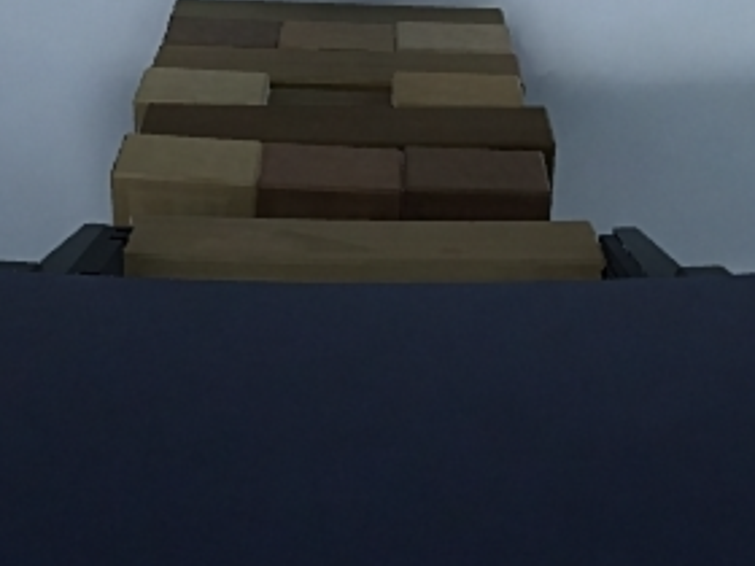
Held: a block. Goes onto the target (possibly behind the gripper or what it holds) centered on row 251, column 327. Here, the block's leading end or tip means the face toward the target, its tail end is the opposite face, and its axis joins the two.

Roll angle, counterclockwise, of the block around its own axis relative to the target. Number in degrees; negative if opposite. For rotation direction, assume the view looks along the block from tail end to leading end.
1.2

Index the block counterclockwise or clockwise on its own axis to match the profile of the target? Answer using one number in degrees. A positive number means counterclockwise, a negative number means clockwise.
-1.2

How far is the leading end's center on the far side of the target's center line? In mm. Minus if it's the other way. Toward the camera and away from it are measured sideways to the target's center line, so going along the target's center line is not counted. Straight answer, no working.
0.6

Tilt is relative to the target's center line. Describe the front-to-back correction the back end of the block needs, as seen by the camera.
Leaning away from the camera

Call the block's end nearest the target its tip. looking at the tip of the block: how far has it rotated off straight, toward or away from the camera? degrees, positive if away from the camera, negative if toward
+6.7°

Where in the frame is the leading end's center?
(360, 285)

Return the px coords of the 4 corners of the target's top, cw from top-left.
(252, 184), (405, 190), (398, 313), (254, 307)

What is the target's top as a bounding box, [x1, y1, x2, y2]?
[252, 184, 405, 313]

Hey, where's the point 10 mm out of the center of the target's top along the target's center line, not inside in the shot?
(325, 290)

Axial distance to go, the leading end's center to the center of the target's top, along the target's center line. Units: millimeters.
7.7 mm

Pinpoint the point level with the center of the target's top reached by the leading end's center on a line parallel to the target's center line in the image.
(361, 256)
